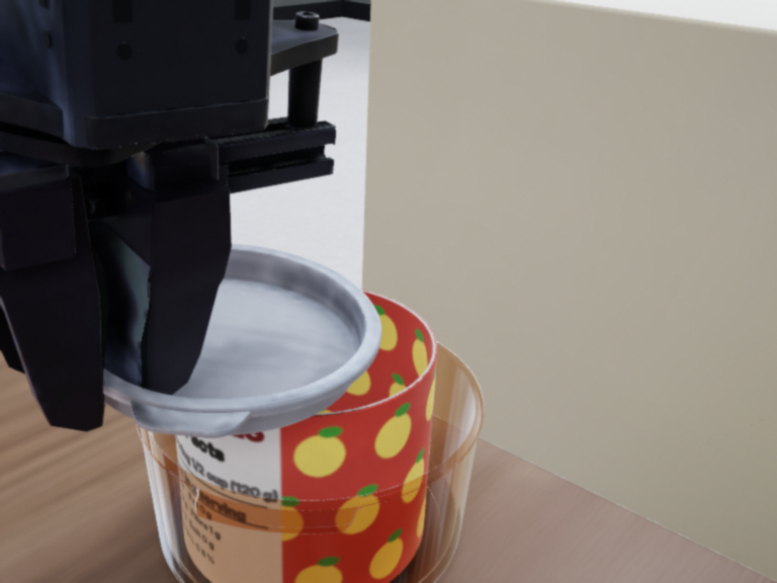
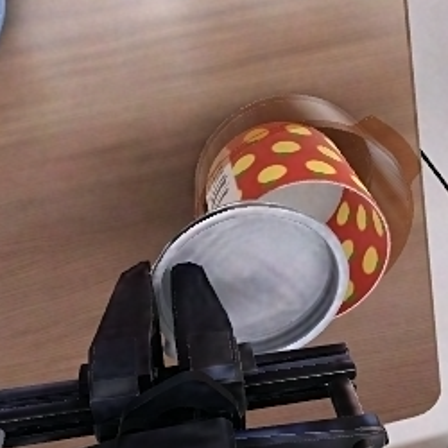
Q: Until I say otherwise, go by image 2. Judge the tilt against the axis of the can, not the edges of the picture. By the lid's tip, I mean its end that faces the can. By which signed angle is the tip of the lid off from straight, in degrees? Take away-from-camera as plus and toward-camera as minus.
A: -5.0°

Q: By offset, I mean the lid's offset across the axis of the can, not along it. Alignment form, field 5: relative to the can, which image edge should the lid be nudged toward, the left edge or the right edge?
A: Right edge

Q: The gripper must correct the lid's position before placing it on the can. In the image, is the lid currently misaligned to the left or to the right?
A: To the left
